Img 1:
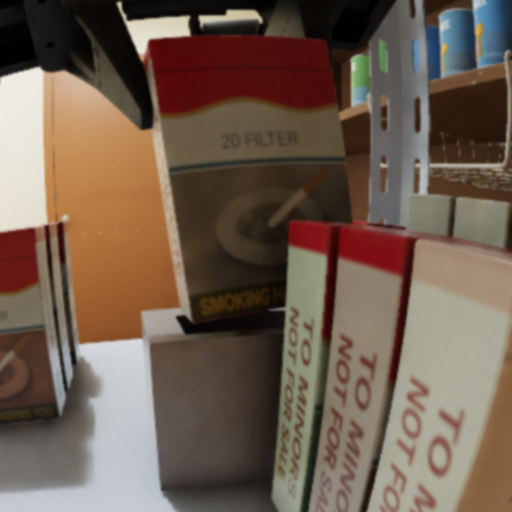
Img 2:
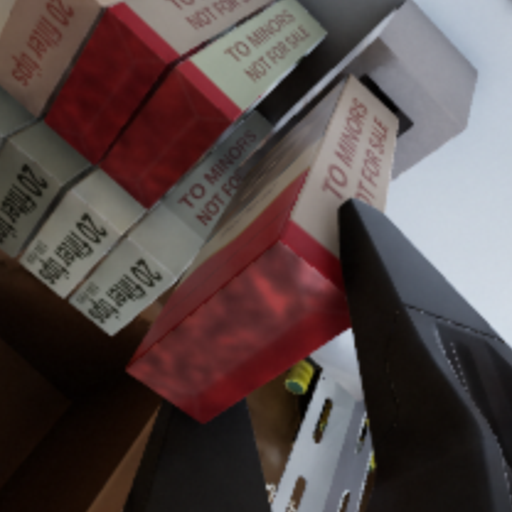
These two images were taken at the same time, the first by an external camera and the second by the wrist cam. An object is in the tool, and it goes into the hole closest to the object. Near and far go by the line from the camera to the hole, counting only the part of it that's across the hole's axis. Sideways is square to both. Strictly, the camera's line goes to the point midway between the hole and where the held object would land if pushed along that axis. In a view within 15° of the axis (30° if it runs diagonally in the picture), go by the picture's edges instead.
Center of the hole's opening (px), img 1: (262, 319)
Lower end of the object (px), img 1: (269, 303)
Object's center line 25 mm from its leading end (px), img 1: (260, 227)
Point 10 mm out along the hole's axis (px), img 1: (263, 290)
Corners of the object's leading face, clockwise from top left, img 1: (180, 312), (327, 288), (359, 297), (192, 324)
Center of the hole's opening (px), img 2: (334, 145)
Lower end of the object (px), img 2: (318, 147)
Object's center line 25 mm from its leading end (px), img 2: (303, 185)
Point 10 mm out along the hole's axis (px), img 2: (325, 159)
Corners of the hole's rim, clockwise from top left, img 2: (264, 164), (365, 72), (415, 124), (308, 206)
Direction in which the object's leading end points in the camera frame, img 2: [0.17, -0.47, 0.86]
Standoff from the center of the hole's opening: 0.66 cm
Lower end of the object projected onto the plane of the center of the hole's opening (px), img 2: (324, 139)
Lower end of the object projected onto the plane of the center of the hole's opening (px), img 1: (268, 322)

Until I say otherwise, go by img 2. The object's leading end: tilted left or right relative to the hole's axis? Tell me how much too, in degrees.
6° left

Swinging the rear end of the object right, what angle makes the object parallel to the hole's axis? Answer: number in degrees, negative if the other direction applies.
-6

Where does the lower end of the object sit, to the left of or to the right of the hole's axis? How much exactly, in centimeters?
0.40 cm left

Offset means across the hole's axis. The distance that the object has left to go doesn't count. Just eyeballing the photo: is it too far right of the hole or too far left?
It's too far left.

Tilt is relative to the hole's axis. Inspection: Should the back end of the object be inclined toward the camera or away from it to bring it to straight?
The back end should be inclined 6° away from the camera.

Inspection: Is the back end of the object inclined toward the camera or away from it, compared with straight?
The back end is inclined 6° toward the camera.

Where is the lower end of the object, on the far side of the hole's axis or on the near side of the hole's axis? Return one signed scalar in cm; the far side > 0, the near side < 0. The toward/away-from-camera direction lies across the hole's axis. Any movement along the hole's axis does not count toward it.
-0.02

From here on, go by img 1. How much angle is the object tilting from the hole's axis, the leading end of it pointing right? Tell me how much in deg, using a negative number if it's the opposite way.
8

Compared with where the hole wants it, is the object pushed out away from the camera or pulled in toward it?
Pulled in
